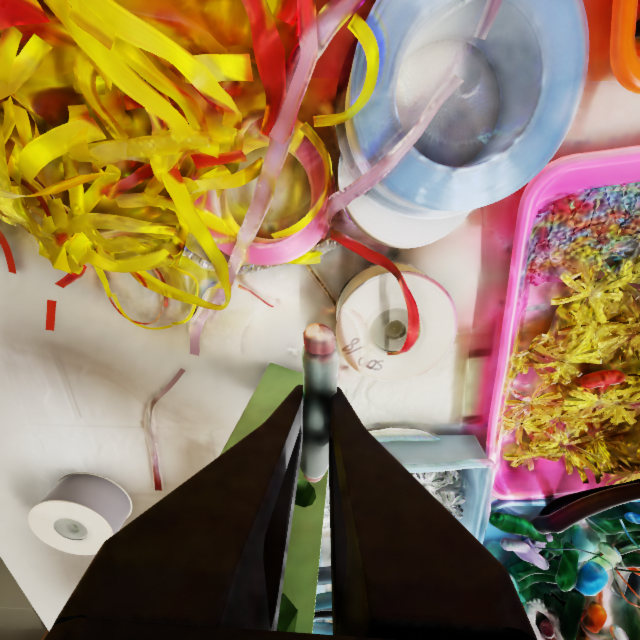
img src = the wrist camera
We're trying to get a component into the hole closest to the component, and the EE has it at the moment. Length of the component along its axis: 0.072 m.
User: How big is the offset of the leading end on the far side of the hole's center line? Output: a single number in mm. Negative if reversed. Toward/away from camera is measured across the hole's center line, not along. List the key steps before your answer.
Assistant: Leading end at (313, 476), hole at (302, 492)
Gap along the axis ≈ 10.8 mm
Pushed straight in, it lands at (306, 493)
Its miss has a component of 1.4 px away from the camera
Scale that way ≈ 2.05 px/mm
Offset = 1.4 / 2.05 = 0.7 mm
Answer: 0.7

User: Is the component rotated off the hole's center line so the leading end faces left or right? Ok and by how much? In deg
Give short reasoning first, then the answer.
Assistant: Leading end at (313, 476)
50 mm back along its center line: (317, 381)
If it were straight, that would be at (355, 381)
The difference has a component of 33.7 px left
At about 2.89 px/mm, that's 33.7 / 2.89 = 11.7 mm
Its rear end leans asin(11.7 / 50) = 14° that way, so its leading end points right
Answer: right, 14 degrees

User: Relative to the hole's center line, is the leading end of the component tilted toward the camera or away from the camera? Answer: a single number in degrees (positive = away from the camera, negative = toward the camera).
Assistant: 9

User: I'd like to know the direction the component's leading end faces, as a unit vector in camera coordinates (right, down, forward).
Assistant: [-0.04, 0.89, 0.45]

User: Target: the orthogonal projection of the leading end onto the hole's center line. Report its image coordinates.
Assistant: (309, 475)
